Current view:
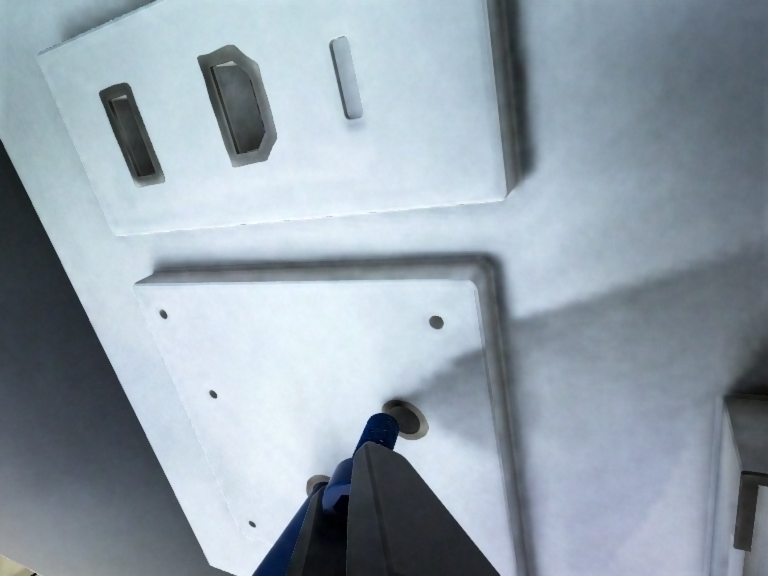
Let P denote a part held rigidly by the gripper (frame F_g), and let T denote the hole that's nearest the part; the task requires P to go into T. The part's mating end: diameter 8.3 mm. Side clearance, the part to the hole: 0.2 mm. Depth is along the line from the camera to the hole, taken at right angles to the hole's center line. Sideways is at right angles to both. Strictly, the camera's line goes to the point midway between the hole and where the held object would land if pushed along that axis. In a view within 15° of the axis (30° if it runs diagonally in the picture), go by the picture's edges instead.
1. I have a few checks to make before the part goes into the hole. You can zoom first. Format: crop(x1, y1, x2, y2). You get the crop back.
crop(330, 380, 430, 480)
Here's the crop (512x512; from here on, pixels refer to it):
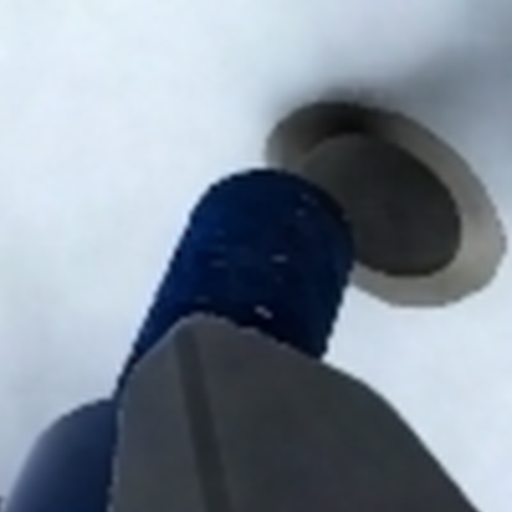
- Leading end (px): [273, 236]
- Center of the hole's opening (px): [380, 207]
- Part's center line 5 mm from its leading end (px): [251, 296]
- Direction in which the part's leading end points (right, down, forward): [0.21, -0.30, 0.93]
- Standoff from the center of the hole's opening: 4 mm
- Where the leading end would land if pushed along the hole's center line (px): [307, 183]
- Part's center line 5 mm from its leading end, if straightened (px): [228, 305]
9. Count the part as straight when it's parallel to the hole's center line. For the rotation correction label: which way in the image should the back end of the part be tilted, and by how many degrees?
Left, 8°
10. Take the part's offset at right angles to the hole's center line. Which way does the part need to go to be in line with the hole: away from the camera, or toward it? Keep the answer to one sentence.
It needs to go toward the camera.
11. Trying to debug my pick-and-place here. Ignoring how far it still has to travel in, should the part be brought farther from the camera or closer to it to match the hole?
Closer
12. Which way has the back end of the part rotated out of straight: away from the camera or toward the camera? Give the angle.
Toward the camera, 14°
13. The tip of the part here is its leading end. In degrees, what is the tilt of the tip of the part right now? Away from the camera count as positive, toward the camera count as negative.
+14°
